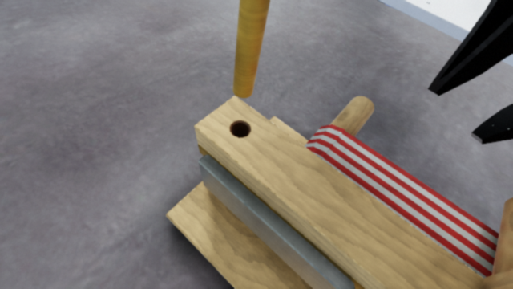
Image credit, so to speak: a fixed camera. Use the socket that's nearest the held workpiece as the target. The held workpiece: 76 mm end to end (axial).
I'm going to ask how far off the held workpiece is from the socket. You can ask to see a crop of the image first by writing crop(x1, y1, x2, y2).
crop(150, 0, 340, 190)
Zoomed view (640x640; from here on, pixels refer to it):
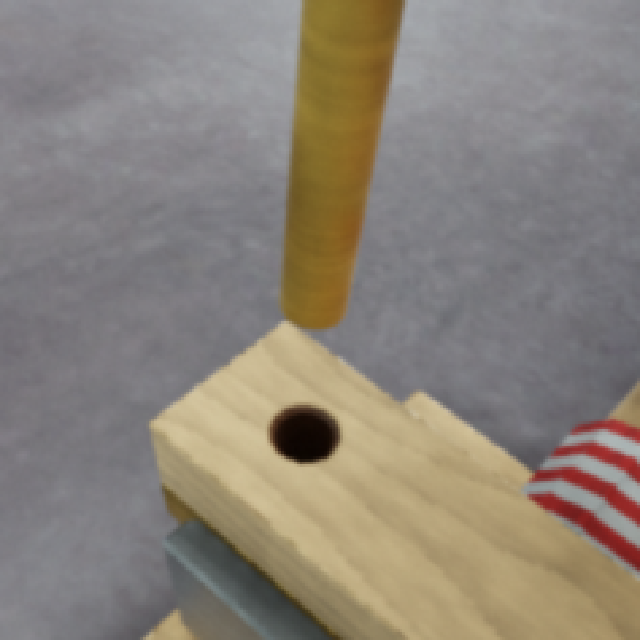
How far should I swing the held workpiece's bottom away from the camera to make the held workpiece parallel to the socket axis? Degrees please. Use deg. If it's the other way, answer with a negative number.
-2.4
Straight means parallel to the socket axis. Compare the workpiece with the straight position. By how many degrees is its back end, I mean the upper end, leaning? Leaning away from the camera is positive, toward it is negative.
-2.4°
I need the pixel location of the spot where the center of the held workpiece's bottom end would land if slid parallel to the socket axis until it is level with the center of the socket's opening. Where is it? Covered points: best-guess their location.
x=302, y=432
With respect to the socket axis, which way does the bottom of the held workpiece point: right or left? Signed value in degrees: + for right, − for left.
-2.2
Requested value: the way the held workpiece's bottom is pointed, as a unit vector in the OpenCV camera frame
[-0.14, 0.48, 0.86]
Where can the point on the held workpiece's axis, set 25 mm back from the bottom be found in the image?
x=348, y=36
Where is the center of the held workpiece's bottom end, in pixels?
x=311, y=314
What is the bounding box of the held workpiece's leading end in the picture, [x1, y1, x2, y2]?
[278, 289, 345, 340]
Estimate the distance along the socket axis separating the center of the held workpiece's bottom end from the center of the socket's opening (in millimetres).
18 mm
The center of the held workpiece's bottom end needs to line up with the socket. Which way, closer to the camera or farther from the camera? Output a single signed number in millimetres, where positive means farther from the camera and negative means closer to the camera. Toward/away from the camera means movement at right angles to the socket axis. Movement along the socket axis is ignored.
0
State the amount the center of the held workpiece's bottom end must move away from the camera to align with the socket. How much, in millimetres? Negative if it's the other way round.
0
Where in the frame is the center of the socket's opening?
x=305, y=433
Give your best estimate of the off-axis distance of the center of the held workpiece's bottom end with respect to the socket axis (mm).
0 mm
